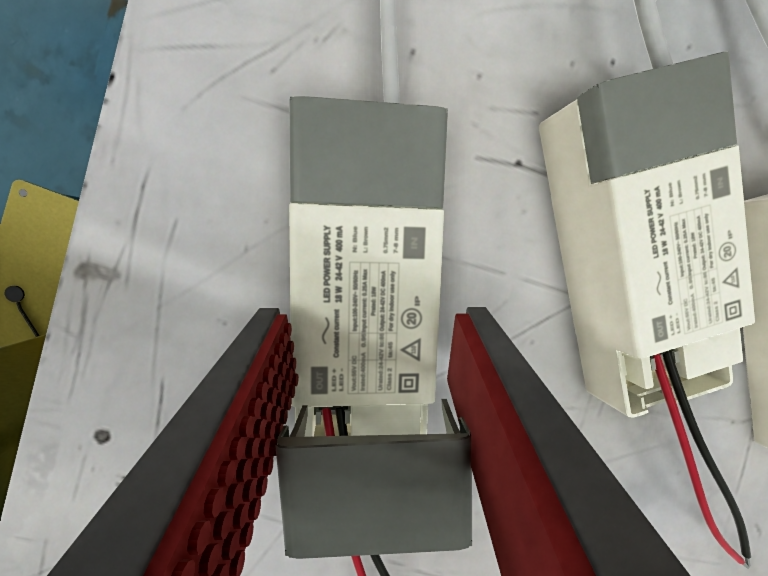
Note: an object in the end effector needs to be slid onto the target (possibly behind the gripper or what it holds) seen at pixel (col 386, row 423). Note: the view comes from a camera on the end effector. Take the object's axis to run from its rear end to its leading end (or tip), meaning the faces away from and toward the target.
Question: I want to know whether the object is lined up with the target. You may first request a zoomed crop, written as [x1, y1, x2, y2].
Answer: [240, 310, 470, 540]
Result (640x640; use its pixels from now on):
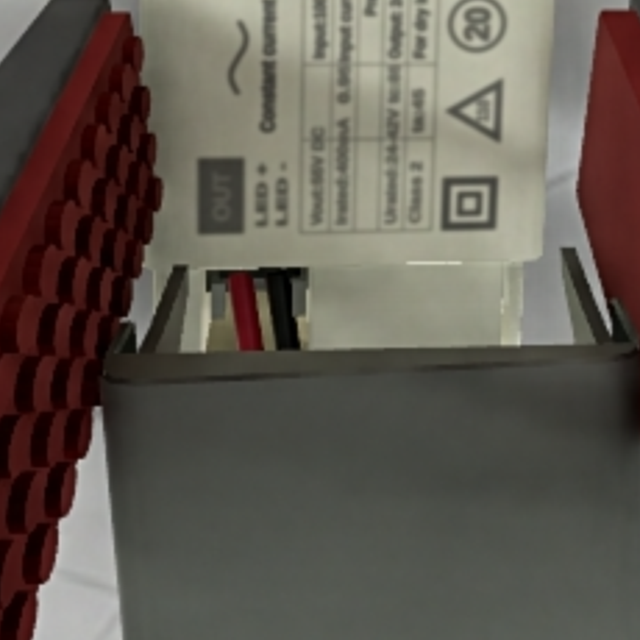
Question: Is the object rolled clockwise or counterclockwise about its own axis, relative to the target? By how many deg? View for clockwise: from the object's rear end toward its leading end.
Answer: 3.1 degrees counterclockwise
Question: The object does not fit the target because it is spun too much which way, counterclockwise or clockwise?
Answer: counterclockwise
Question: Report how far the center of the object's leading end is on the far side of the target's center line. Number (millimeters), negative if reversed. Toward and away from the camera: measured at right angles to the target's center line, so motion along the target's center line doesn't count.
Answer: -1.2
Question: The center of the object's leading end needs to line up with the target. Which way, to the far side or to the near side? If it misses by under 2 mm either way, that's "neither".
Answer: neither
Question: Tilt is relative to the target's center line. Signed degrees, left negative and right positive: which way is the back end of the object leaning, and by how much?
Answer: -5.1°
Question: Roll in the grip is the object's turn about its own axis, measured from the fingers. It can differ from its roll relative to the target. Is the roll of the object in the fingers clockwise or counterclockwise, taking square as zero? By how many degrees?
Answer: 2.4 degrees counterclockwise
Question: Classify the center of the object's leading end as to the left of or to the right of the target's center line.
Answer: Left
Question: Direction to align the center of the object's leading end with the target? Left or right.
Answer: Right
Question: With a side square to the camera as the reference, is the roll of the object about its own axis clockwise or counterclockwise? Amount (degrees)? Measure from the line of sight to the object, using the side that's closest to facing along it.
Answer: 2.8 degrees counterclockwise
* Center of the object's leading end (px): [380, 370]
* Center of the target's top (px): [408, 314]
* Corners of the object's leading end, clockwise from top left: [173, 265], [574, 246], [578, 470], [191, 489]
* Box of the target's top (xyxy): [309, 250, 506, 378]
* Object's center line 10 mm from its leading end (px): [379, 445]
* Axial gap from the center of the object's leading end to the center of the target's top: 10.1 mm
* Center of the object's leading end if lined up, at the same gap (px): [420, 373]
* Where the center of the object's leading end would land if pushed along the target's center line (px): [371, 310]
